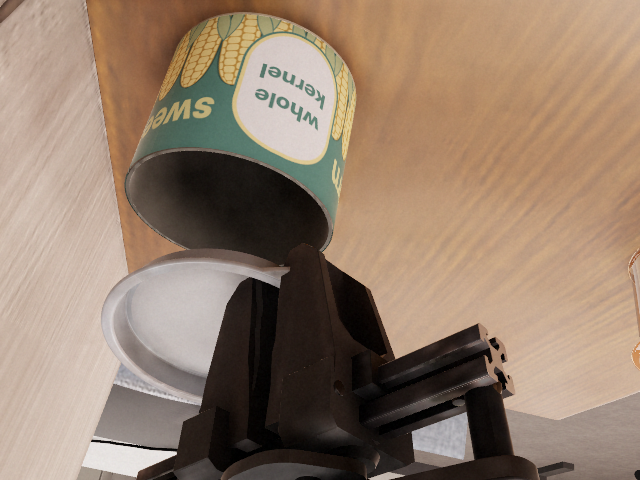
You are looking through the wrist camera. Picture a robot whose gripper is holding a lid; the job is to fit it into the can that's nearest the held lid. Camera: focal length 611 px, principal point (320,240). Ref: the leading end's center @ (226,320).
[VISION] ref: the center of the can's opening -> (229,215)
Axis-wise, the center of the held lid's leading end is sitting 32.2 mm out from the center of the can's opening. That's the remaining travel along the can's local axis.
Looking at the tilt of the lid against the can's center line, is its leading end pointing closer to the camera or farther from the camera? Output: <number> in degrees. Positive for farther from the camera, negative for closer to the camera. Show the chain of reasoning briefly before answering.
If it were straight, the lid would be seen about 69° from end-on
It's seen about 53° from end-on
Its back end leans 69 - 53 = 16° closer to the camera, so its leading end points farther from the camera
So: 16
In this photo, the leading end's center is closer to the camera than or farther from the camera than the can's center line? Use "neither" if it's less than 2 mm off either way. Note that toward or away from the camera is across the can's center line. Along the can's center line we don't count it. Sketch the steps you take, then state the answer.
Leading end at (226,320), can at (229,215)
Gap along the axis ≈ 32.2 mm
Pushed straight in, it lands at (251,226)
Its miss has a component of 5.6 px farther from the camera
Scale that way ≈ 1.59 px/mm
Offset = 5.6 / 1.59 = 3.5 mm
So: Farther
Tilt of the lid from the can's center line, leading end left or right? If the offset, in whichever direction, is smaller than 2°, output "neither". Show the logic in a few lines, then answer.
Leading end at (226,320)
10 mm back along its center line: (220,349)
If it were straight, that would be at (218,353)
The difference has a component of 0.7 px right
At about 3.61 px/mm, that's 0.7 / 3.61 = 0.2 mm
Its back end leans asin(0.2 / 10) = 1° that way, so its leading end points left
So: neither
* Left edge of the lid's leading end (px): (123,297)
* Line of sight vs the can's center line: 60°
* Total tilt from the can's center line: 17°
